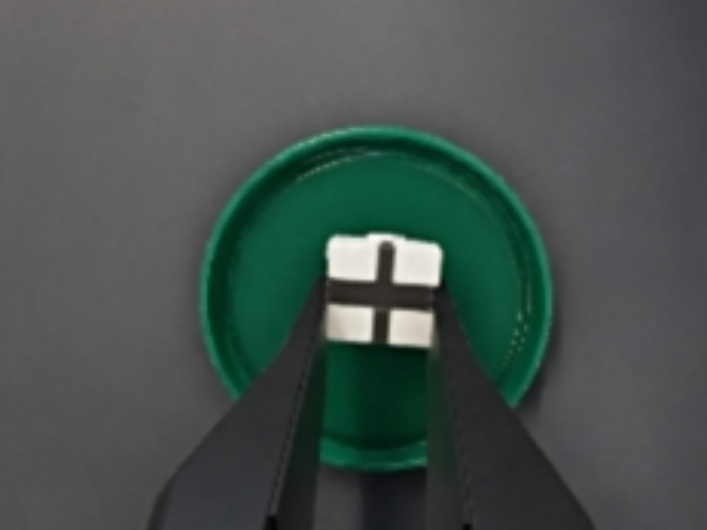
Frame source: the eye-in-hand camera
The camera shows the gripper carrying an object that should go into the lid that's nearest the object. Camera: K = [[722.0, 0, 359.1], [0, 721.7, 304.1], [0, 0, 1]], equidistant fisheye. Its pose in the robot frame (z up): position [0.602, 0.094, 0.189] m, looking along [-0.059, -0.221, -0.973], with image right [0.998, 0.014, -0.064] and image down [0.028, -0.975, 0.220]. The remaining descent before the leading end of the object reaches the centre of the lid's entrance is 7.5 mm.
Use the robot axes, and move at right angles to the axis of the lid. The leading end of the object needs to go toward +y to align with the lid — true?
No

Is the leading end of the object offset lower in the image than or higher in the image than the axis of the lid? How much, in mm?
7.9 mm higher

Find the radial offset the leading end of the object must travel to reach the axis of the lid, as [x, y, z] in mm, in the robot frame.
[-0.9, -7.9, 0.0]

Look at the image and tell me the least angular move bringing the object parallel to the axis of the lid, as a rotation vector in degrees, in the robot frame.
[0, -2, 0]

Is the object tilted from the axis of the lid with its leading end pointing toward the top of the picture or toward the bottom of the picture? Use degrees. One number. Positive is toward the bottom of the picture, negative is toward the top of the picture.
0

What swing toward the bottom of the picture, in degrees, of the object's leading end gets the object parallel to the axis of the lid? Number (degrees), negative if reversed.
0

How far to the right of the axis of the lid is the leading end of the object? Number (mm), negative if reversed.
1.0

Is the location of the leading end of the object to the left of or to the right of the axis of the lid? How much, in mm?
1.0 mm right

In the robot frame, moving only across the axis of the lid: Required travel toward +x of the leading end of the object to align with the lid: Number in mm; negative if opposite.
-0.9

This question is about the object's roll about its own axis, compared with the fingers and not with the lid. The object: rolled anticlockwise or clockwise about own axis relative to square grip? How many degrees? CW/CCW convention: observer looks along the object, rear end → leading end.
2° clockwise
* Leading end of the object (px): (377, 284)
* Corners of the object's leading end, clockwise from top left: (332, 235), (428, 242), (420, 332), (327, 325)
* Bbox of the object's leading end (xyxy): [327, 235, 428, 332]
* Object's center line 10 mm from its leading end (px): (376, 292)
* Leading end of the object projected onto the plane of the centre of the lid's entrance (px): (378, 278)
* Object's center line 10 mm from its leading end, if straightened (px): (375, 292)
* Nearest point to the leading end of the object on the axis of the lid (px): (372, 315)
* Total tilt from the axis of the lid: 2°
